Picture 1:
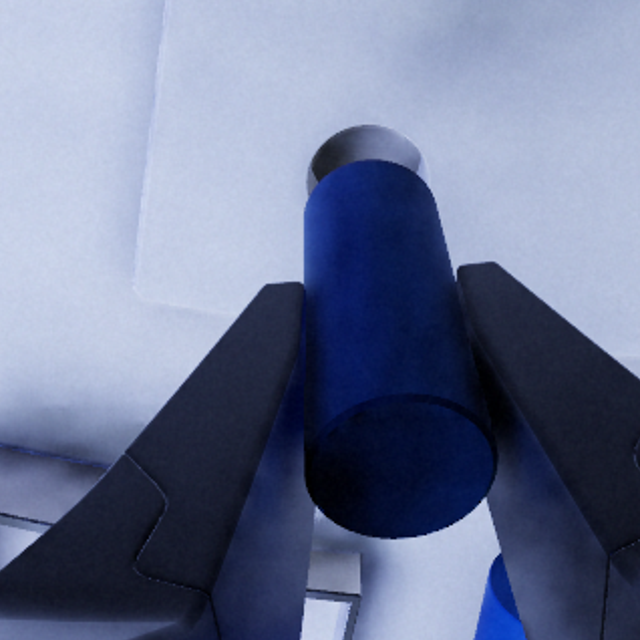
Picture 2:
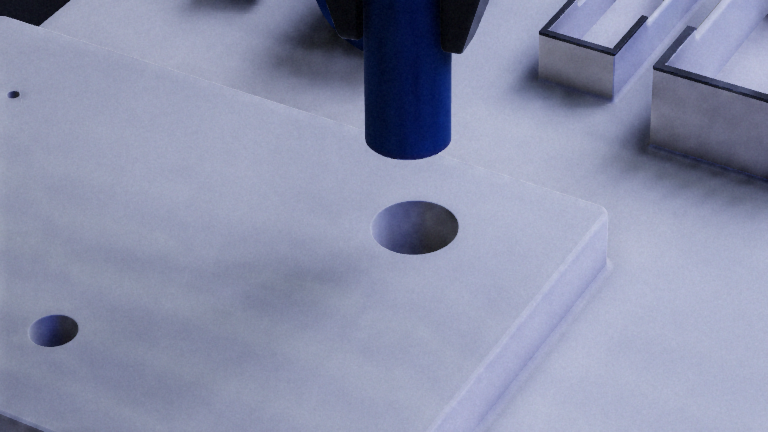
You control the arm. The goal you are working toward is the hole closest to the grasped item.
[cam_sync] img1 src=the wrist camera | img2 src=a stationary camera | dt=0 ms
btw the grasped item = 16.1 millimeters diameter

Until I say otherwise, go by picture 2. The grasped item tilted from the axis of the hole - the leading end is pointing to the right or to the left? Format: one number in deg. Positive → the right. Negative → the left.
-1
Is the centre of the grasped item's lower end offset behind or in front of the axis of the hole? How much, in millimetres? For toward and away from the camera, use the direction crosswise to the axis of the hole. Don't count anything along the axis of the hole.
In front, 3.0 mm
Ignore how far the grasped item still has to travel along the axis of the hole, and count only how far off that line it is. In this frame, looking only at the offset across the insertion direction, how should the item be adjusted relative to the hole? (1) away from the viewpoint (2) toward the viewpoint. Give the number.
1
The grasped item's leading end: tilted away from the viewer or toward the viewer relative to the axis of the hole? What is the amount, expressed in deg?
Toward, 6°
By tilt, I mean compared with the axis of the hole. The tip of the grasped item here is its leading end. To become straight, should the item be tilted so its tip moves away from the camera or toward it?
It should be tilted so its tip moves away from the camera.
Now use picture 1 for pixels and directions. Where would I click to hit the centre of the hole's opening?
(367, 182)
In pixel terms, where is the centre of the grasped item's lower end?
(370, 218)
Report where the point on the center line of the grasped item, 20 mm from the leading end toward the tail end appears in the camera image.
(380, 301)
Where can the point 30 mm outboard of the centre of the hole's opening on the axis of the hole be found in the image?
(375, 264)
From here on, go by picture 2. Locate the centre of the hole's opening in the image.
(414, 226)
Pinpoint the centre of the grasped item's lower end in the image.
(408, 140)
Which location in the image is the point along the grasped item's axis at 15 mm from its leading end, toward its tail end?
(407, 69)
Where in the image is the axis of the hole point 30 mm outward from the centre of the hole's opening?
(411, 99)
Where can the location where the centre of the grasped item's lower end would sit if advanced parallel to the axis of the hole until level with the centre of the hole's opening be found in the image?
(410, 236)
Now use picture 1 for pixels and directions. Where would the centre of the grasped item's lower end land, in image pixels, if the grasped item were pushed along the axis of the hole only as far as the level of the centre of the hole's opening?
(365, 161)
